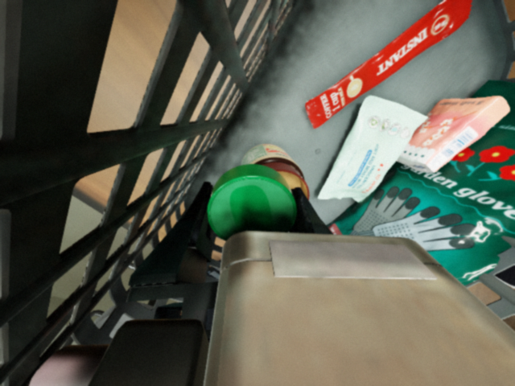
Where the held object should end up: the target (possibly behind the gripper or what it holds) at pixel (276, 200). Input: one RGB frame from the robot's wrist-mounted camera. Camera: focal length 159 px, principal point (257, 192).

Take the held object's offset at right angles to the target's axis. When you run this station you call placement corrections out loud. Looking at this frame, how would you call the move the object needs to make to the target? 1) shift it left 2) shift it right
2

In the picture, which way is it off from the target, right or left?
left

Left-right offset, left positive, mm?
21 mm

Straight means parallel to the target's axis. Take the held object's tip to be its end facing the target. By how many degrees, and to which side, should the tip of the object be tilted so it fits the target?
2.1° to the left

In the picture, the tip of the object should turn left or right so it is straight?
left

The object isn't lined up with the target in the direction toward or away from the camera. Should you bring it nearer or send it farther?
Farther
